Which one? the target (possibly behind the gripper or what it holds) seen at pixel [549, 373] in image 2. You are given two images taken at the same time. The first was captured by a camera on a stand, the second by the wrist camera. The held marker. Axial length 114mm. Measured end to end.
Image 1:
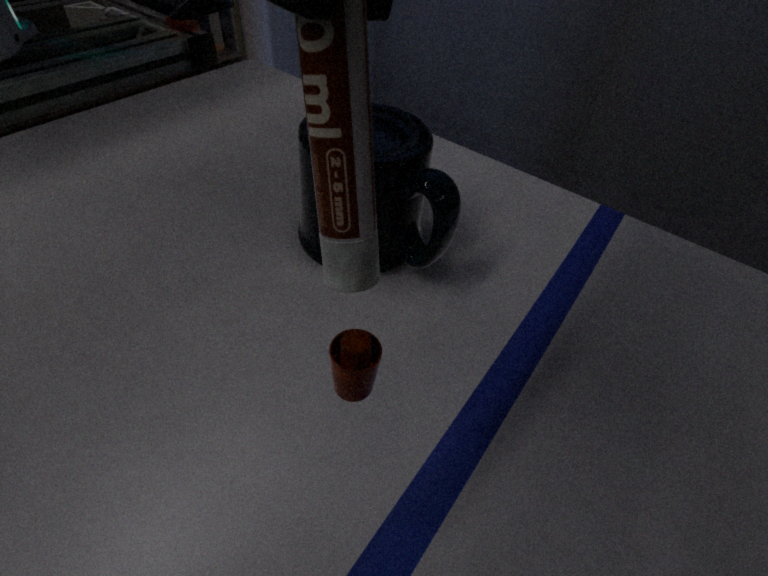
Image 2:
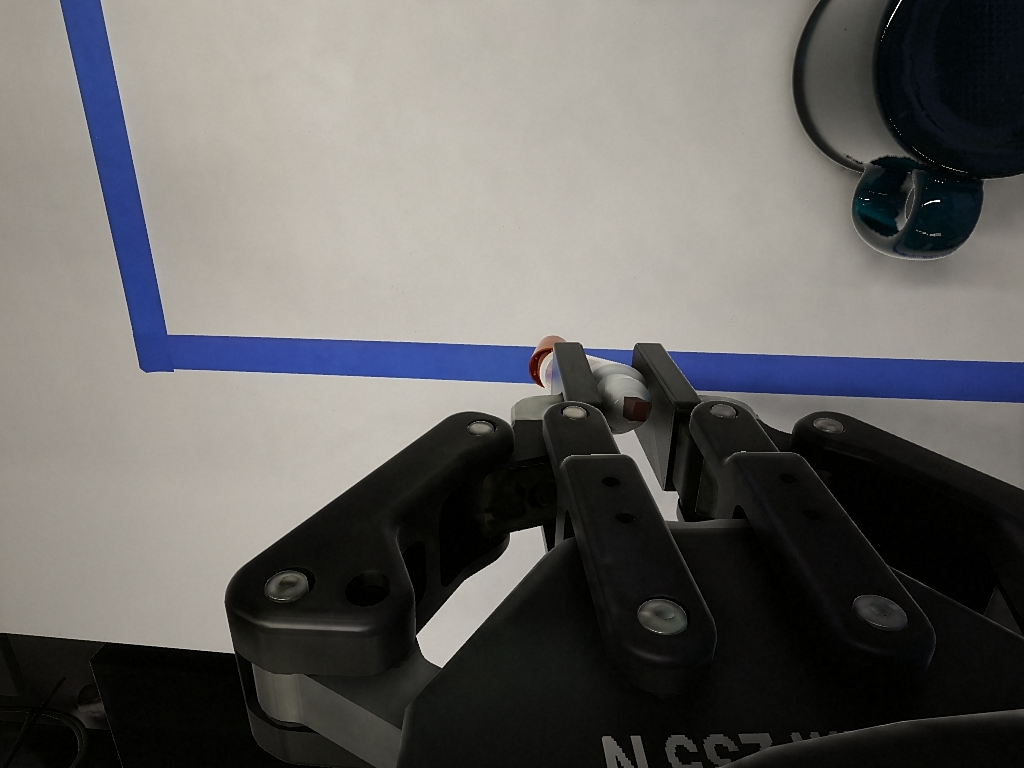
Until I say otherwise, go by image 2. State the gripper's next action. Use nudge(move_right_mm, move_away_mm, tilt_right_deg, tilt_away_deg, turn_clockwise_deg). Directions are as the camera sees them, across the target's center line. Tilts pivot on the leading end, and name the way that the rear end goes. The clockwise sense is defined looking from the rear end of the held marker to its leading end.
nudge(-5.0, 8.4, -8, 18, 0)
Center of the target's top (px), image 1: (356, 340)
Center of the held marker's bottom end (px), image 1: (352, 279)
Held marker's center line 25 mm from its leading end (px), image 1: (346, 203)
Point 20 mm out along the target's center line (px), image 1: (359, 300)
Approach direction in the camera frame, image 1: [-0.08, 0.68, 0.72]
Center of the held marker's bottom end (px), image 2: (562, 372)
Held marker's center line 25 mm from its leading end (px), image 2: (573, 377)
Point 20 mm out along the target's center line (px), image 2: (545, 391)
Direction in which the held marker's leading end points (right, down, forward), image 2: [-0.06, -0.09, 0.99]
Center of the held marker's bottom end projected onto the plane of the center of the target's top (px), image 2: (565, 356)
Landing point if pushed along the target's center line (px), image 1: (350, 317)
